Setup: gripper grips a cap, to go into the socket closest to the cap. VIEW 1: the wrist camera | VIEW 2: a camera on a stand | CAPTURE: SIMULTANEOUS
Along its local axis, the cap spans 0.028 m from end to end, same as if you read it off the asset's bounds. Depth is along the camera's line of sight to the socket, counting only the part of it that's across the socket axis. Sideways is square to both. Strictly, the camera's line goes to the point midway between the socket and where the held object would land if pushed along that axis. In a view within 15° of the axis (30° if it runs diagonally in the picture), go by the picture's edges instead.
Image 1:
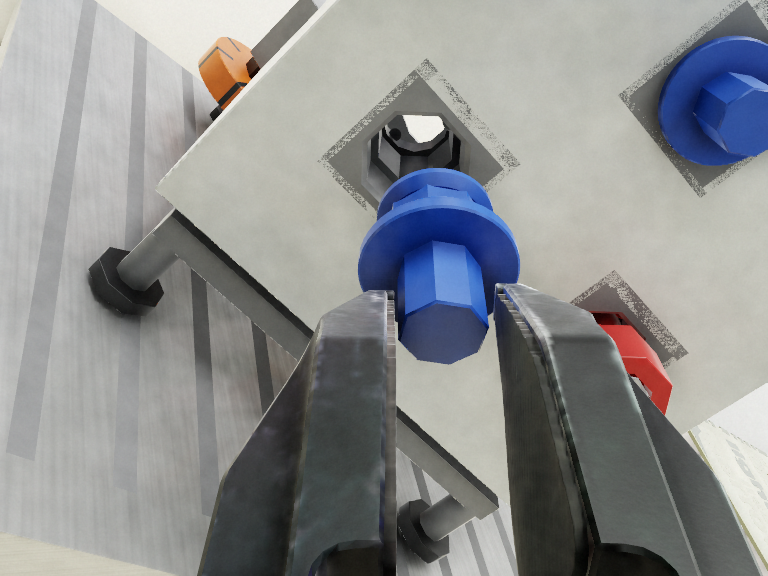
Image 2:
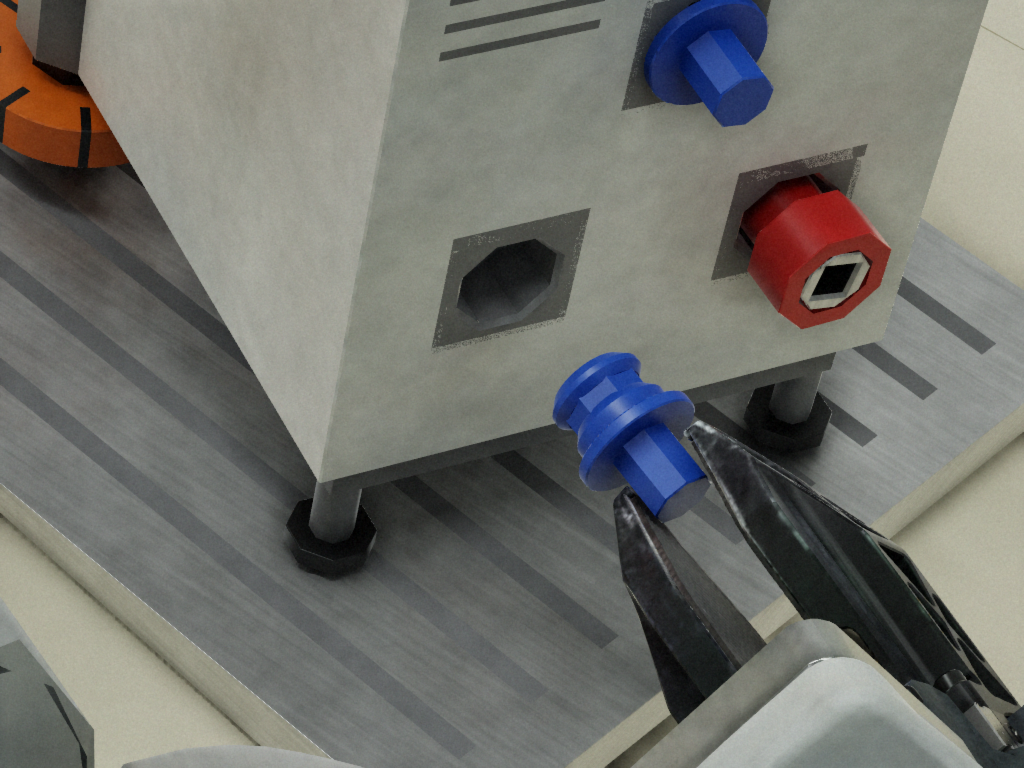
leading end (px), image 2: (588, 381)

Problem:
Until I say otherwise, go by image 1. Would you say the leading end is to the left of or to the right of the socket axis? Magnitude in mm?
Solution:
right, 2.9 mm

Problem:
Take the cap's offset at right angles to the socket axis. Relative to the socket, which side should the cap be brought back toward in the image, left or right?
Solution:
Left
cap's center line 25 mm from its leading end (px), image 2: (674, 487)
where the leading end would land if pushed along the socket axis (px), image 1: (431, 154)

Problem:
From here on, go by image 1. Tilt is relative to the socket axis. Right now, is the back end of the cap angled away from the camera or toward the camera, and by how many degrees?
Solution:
Away from the camera, 13 degrees

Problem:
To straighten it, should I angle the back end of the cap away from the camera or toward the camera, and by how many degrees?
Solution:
Toward the camera, 13 degrees
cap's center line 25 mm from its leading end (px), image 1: (442, 319)
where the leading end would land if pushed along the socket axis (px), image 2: (514, 268)
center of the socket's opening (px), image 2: (509, 283)
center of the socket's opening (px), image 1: (416, 164)
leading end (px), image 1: (434, 210)

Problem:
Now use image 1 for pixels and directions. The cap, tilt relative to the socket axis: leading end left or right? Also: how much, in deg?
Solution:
left, 1 deg
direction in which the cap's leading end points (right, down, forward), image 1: [0.01, -0.65, 0.76]

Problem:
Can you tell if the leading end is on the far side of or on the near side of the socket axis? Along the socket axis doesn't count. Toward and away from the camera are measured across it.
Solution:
near side

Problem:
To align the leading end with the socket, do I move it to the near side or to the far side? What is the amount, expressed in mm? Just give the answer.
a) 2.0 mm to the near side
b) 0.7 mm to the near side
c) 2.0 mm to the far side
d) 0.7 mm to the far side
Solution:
c
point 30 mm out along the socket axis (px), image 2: (585, 400)
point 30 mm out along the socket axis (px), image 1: (415, 225)

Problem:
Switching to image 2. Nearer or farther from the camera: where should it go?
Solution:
farther

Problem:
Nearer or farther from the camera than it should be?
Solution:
nearer

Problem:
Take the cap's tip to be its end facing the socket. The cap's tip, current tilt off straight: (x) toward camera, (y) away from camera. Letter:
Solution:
x
